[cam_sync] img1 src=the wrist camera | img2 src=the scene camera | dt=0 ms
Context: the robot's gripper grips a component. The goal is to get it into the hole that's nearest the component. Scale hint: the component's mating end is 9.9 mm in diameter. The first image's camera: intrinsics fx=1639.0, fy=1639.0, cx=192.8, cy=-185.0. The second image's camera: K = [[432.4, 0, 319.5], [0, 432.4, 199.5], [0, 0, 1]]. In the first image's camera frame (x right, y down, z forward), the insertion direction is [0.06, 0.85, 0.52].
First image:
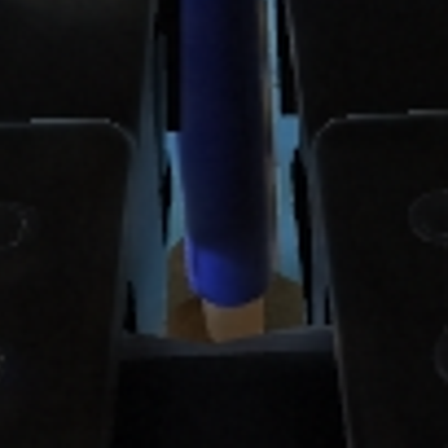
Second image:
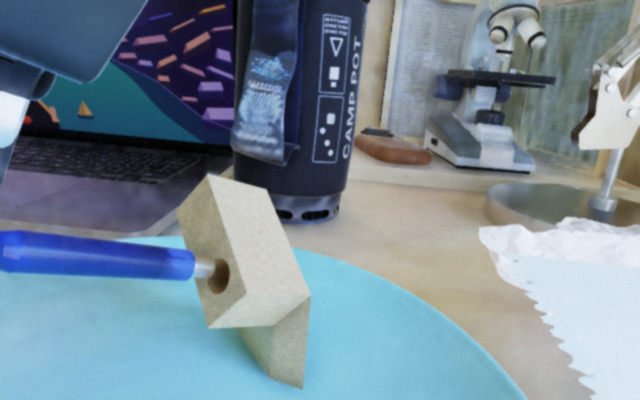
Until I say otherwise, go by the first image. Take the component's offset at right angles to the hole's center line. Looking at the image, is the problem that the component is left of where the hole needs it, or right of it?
It's right of it.
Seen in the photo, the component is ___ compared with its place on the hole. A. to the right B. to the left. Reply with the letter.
A
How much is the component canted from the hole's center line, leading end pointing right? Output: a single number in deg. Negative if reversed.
0
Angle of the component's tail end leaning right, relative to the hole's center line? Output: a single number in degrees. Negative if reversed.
0
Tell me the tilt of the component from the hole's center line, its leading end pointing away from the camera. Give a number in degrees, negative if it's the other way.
0
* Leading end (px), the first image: (235, 329)
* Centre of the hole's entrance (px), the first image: (214, 329)
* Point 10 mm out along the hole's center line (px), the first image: (210, 270)
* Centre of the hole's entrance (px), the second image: (218, 276)
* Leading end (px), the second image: (210, 267)
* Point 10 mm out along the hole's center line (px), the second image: (191, 274)
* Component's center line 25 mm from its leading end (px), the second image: (137, 262)
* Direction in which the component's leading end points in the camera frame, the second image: [0.64, 0.18, 0.75]
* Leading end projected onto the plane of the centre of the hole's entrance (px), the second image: (215, 268)
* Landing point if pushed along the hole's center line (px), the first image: (236, 340)
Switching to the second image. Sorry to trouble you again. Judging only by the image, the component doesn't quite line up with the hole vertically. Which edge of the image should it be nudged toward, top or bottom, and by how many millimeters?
Bottom, 2.5 mm
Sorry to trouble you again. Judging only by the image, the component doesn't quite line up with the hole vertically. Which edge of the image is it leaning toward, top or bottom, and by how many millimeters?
Top, 2.5 mm
